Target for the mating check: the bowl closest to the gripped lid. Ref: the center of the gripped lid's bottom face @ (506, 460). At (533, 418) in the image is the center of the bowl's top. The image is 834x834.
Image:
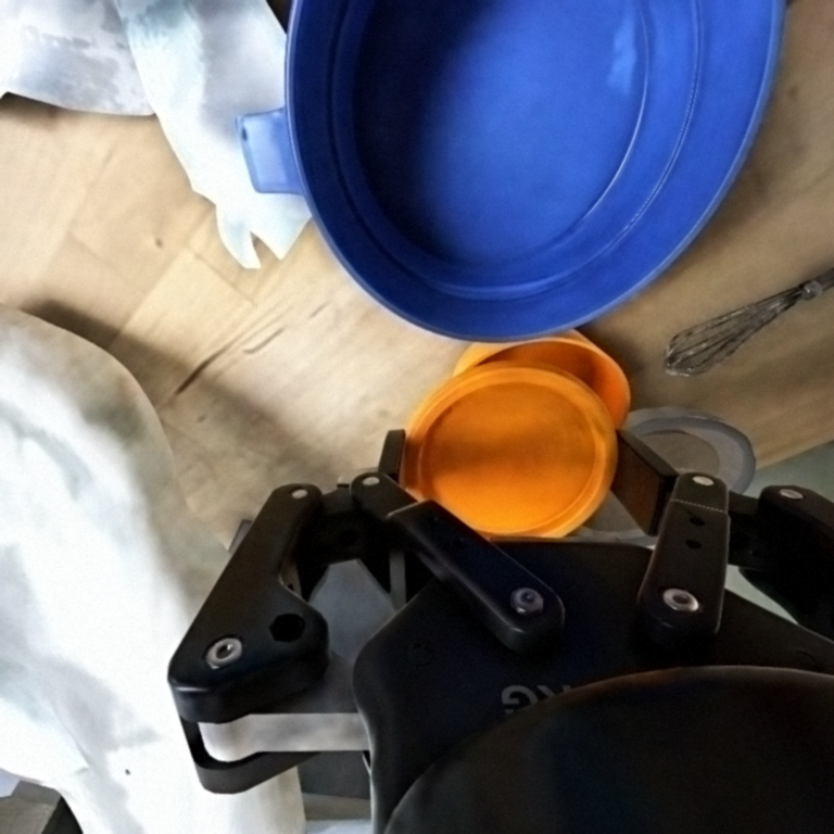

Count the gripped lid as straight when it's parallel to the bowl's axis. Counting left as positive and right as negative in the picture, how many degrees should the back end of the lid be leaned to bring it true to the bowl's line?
6°

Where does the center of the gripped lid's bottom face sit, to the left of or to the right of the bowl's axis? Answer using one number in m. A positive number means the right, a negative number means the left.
-0.0137

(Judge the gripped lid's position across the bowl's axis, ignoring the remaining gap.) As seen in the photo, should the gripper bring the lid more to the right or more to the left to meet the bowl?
It should bring it more to the right.

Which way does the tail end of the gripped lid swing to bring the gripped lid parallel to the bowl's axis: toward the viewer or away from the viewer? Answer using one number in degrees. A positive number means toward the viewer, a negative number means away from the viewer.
-15

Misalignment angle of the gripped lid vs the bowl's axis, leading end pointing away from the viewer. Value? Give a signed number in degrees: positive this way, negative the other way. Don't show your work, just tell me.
15
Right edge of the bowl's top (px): (630, 397)
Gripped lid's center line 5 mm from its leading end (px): (508, 467)
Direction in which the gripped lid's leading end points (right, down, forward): [0.03, -0.39, 0.92]

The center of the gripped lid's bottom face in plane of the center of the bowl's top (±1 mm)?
No
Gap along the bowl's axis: 0.0232 m
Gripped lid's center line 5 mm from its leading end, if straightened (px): (508, 470)
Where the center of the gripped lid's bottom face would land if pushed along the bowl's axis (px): (499, 421)
